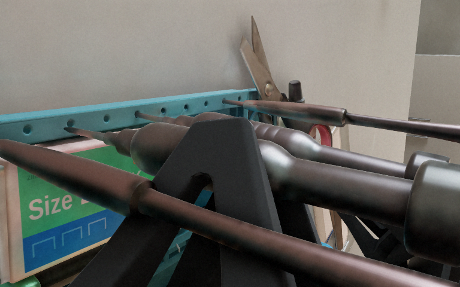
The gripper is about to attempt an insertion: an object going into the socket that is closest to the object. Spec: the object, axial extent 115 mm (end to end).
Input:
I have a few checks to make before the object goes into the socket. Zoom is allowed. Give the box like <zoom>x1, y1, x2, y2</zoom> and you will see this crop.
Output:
<zoom>20, 80, 130, 190</zoom>
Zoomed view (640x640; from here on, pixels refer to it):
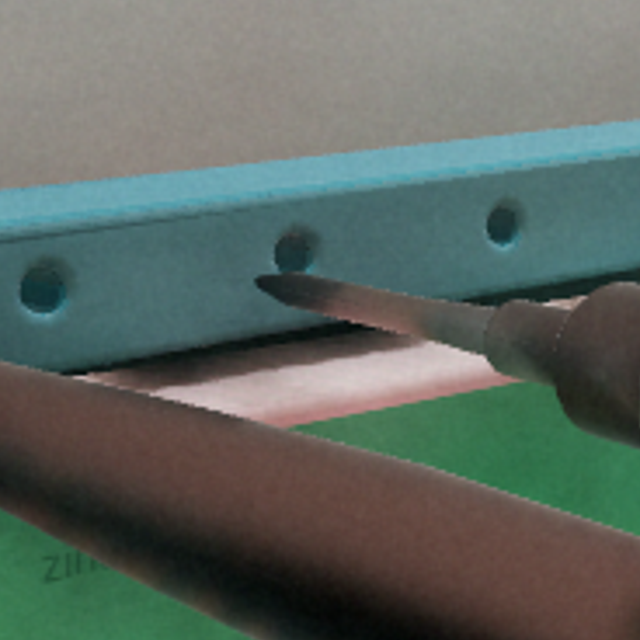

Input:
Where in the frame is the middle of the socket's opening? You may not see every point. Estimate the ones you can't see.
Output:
[296, 255]

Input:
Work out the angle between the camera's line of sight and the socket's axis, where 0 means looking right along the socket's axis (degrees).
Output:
37

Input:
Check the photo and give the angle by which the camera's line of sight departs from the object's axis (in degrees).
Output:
36

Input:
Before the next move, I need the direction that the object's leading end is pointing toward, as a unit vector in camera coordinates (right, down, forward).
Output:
[-0.83, -0.16, 0.53]

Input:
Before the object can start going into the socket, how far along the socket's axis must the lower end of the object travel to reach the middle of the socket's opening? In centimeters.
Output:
0.1 cm

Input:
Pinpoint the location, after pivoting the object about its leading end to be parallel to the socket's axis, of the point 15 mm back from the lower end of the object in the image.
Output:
[440, 314]

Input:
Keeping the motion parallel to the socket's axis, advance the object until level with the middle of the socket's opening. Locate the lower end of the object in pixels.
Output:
[245, 279]

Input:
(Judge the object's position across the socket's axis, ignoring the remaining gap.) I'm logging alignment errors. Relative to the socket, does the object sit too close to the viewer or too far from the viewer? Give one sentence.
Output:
It sits too close to the viewer.

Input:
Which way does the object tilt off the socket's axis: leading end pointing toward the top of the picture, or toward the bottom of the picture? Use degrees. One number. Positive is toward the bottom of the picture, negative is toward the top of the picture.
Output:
-1

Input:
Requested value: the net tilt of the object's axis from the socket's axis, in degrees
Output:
1
